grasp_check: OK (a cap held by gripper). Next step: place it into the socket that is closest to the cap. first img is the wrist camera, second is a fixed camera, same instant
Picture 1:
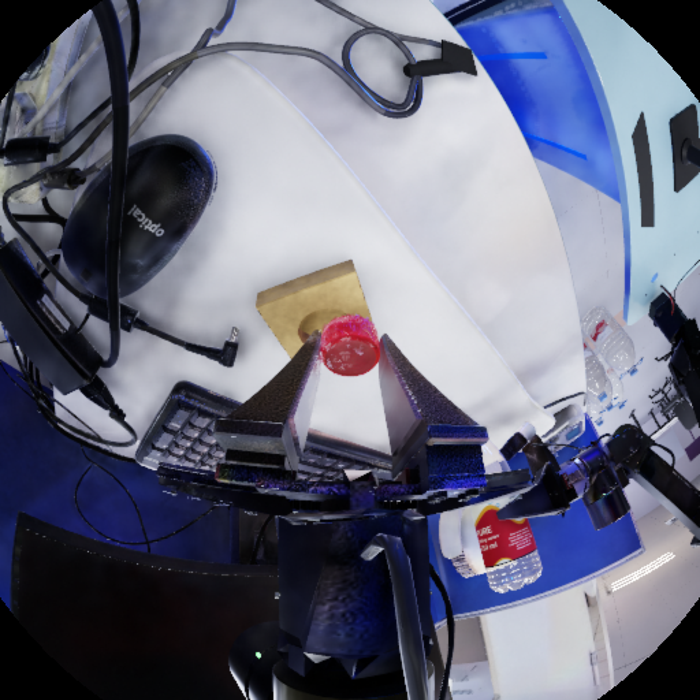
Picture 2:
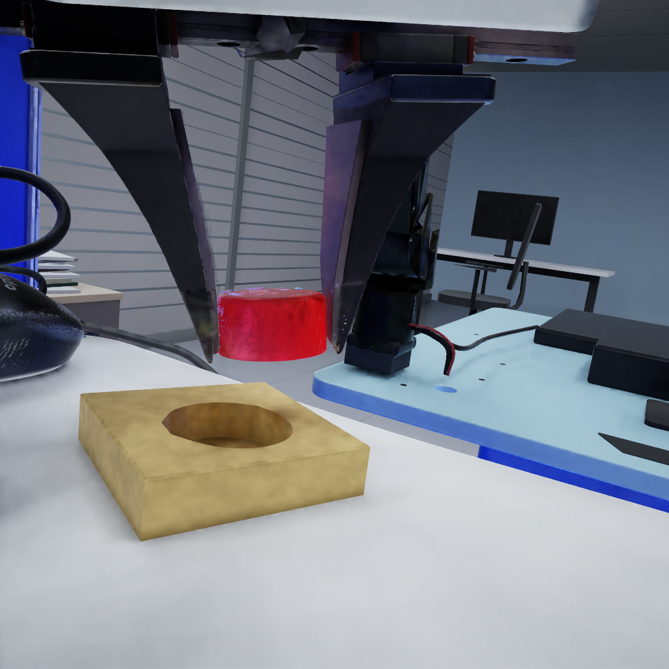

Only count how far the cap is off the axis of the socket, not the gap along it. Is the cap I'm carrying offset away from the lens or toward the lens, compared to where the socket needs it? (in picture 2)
It's offset away from the lens.

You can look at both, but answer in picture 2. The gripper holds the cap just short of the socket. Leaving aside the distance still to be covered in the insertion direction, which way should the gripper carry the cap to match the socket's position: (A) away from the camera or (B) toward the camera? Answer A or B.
B

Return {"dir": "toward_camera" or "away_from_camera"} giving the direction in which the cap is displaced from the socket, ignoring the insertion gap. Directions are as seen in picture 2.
{"dir": "away_from_camera"}

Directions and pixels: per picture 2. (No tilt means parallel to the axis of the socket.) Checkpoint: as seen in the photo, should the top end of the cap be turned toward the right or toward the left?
right

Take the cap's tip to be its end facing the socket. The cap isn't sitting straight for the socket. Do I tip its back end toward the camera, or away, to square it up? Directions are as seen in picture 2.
Toward

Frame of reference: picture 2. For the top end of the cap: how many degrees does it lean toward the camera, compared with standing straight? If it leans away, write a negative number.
-2°

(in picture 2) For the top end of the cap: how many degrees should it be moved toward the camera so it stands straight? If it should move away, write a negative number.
+2°

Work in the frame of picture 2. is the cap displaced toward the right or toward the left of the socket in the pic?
toward the right

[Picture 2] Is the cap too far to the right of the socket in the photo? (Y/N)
Y

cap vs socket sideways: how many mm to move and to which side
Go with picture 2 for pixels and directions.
9.6 mm, left
